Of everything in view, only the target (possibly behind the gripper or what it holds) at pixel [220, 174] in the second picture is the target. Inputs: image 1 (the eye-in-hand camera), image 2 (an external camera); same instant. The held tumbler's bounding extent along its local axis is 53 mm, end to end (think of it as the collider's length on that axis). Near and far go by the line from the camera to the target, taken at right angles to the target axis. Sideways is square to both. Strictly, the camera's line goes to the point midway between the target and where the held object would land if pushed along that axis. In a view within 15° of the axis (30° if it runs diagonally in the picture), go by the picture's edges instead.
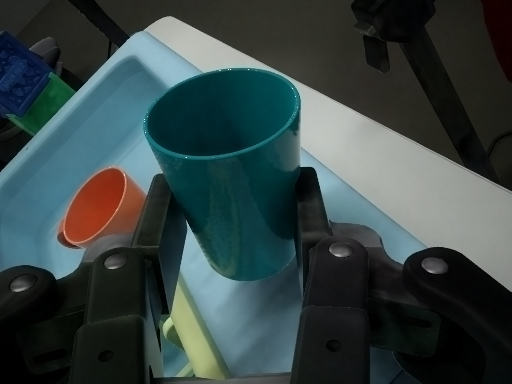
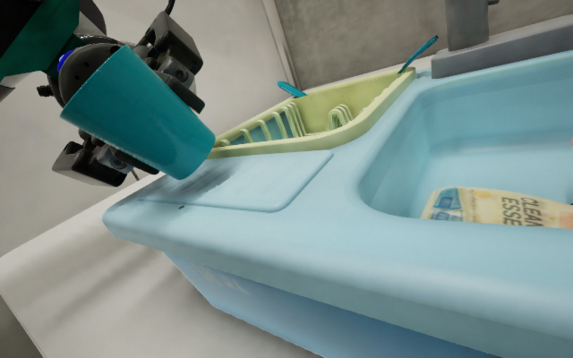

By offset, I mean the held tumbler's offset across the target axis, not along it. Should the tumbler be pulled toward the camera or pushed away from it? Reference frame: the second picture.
pushed
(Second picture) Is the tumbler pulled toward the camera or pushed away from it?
pulled
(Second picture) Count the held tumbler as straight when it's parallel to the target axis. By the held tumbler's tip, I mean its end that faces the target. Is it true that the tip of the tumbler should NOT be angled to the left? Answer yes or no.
no
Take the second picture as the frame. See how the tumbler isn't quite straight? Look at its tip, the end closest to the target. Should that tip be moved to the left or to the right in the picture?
Left
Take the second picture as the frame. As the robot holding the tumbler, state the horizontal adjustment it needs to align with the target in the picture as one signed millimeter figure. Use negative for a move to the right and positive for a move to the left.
-7.8 mm
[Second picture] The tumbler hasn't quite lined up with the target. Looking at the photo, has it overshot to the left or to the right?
It has overshot to the left.
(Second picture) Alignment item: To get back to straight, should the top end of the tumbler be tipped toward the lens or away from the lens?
The top end should be tipped 8.2° away from the lens.
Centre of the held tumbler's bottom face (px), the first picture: (251, 244)
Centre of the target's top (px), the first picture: (257, 273)
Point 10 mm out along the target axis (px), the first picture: (240, 260)
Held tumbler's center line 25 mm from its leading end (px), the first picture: (239, 188)
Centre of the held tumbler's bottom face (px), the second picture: (196, 156)
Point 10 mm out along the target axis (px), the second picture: (213, 158)
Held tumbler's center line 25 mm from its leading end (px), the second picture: (154, 125)
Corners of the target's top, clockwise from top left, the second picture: (131, 196), (195, 159), (337, 145), (276, 205)
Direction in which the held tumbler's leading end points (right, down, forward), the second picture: [0.62, 0.56, 0.55]
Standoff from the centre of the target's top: 14.6 mm
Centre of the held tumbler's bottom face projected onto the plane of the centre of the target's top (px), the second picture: (208, 180)
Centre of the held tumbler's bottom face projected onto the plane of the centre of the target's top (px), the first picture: (276, 264)
